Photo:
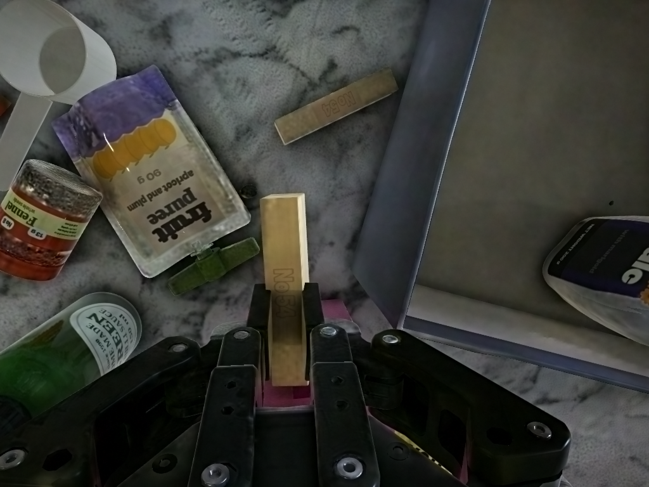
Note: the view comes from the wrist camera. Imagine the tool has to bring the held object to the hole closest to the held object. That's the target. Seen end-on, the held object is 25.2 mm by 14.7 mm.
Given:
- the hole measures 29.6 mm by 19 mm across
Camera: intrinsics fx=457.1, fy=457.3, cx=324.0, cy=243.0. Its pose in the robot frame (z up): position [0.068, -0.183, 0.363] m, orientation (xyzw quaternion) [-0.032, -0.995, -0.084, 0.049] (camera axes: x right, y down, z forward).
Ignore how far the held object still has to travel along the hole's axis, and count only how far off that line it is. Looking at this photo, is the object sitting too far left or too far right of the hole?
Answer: It's sitting too far left.

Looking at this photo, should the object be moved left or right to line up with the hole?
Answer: It should be moved right.

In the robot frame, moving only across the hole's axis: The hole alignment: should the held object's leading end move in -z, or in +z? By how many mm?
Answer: -z, 2.4 mm

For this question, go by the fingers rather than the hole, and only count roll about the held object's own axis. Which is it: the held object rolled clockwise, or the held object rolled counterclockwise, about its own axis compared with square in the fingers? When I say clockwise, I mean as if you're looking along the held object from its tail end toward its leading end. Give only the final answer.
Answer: clockwise

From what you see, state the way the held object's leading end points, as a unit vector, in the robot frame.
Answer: [0.01, 1.00, 0.00]

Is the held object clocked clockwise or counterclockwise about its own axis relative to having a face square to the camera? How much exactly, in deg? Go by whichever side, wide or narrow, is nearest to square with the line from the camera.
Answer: clockwise, 8.2 deg

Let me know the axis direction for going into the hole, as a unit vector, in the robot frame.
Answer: [0.00, 1.00, 0.00]

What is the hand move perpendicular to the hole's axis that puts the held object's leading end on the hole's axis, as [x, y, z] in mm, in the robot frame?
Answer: [-8.1, 0.0, -2.4]

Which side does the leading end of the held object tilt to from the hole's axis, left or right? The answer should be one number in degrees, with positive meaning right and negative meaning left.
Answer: -0.6

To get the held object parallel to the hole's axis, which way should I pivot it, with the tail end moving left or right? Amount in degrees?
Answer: left, 0.6 deg

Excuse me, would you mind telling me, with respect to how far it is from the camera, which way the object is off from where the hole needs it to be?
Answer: Too near the camera

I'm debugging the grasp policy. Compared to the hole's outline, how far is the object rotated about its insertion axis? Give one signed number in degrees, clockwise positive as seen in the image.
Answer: 8.9°

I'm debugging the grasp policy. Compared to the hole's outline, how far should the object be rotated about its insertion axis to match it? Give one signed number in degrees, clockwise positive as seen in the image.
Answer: -8.9°
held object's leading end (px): [293, 372]
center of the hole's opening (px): [313, 380]
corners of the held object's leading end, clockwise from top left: [281, 360], [313, 359], [308, 386], [272, 386]
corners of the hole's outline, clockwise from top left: [290, 367], [330, 363], [339, 394], [292, 399]
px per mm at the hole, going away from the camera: 1.1
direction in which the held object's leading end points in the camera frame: [0.04, 0.98, 0.17]
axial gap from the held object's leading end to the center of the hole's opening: 5.6 mm
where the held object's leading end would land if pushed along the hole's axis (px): [294, 384]
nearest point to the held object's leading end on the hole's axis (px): [312, 368]
